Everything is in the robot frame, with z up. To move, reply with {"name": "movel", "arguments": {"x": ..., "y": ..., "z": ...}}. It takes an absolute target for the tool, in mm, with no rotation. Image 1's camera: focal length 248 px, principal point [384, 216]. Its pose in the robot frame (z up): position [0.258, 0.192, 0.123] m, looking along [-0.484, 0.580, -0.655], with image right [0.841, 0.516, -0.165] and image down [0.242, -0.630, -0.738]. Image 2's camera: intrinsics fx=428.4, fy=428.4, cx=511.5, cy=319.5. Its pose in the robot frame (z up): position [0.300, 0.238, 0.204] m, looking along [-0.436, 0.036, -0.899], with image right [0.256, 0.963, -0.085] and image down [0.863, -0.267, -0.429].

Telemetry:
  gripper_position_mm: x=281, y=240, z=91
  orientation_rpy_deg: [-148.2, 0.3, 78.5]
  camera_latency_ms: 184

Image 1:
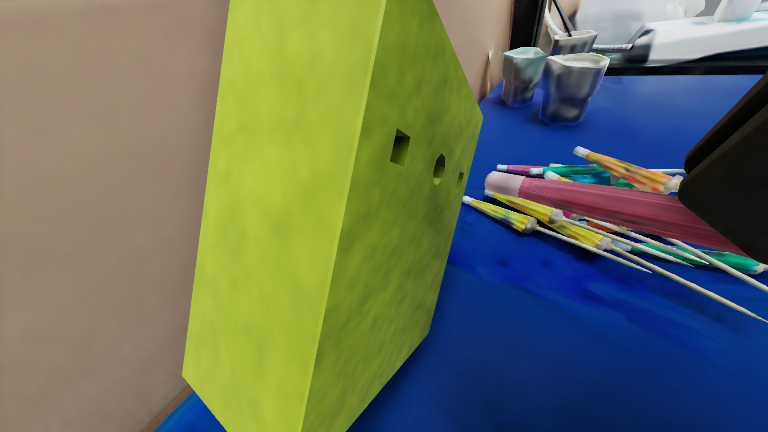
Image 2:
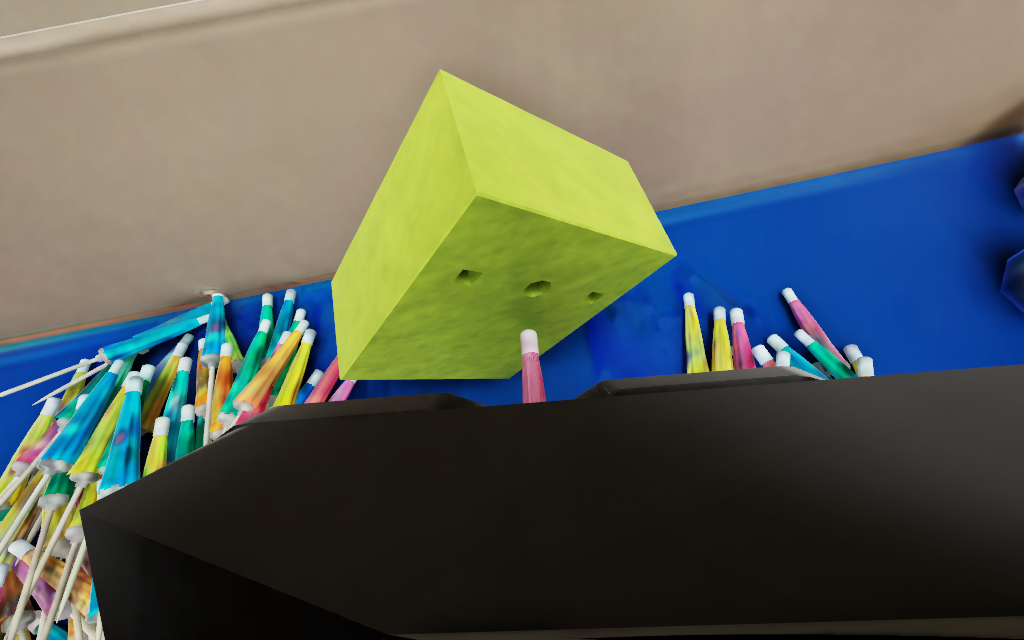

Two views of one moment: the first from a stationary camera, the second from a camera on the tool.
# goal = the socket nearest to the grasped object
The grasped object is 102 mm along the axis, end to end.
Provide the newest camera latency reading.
184 ms
